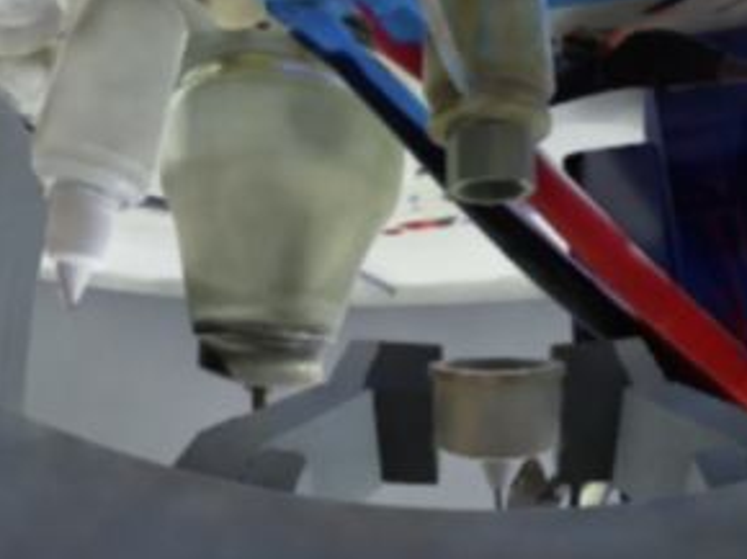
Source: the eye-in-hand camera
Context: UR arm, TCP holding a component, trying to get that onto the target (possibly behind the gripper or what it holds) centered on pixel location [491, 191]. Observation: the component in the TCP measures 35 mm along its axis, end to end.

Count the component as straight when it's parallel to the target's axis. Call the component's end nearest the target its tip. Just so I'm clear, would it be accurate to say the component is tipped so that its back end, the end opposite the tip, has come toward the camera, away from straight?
No
